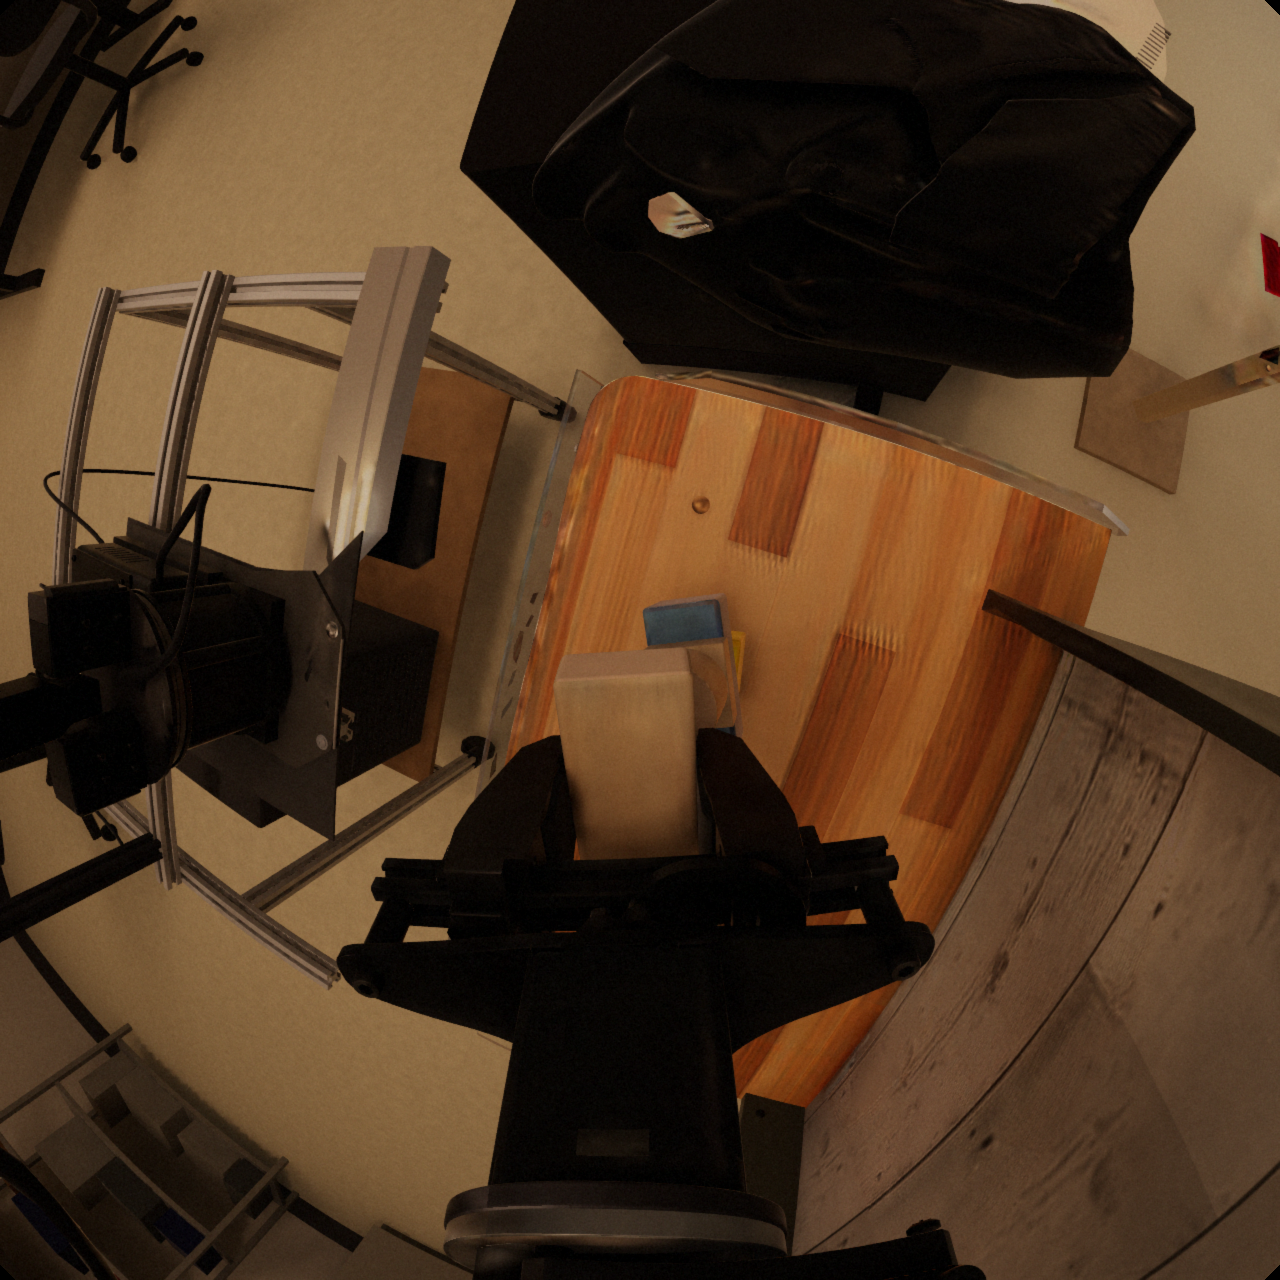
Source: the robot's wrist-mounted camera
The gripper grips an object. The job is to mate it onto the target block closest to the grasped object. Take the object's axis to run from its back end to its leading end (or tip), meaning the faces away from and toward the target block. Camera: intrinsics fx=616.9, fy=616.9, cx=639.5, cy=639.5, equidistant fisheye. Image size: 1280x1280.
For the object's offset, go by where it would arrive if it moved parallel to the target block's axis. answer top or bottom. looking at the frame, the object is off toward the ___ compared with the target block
bottom
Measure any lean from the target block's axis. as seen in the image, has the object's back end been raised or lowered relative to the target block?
it's been lowered.
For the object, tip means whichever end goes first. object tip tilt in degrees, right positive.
-14
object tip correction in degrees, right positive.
14
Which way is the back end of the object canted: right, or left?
It's canted right.
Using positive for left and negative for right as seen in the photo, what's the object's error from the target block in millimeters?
+0.7 mm
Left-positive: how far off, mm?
0.7 mm
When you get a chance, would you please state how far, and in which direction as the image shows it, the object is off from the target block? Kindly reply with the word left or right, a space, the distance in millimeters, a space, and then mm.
left 0.7 mm
